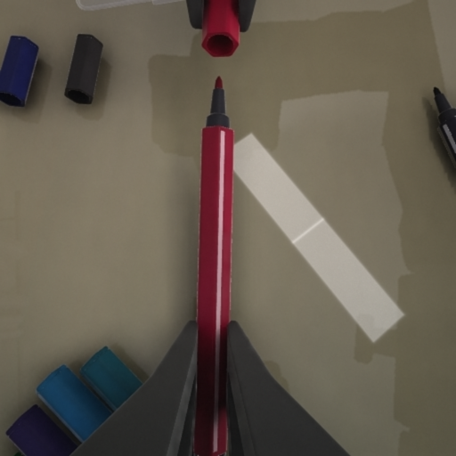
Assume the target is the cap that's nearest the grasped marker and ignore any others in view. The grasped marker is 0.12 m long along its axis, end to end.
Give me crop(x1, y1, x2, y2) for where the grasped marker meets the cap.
crop(140, 0, 340, 200)
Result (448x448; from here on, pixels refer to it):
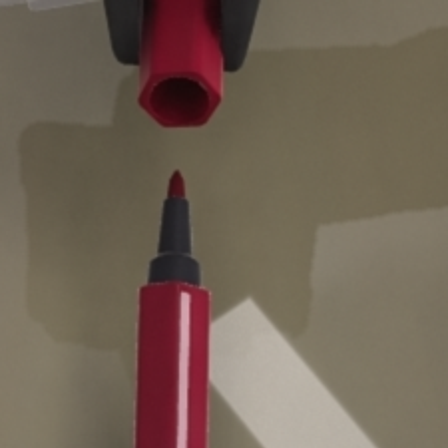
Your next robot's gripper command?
Tilt the grasped marker's rear end 11 deg closer to the camera, pivoting on its leading end. Shift the grasped marker 3.9 mm closer to the camera. Then guide it straight in.
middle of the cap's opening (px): (179, 101)
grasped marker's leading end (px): (176, 169)
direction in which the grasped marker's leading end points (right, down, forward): [0.02, -1.00, 0.03]
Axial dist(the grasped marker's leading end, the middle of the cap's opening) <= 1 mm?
no
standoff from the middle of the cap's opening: 7.7 mm
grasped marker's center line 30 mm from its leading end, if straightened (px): (168, 369)
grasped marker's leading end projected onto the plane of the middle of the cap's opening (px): (179, 122)
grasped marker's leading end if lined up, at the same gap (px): (177, 150)
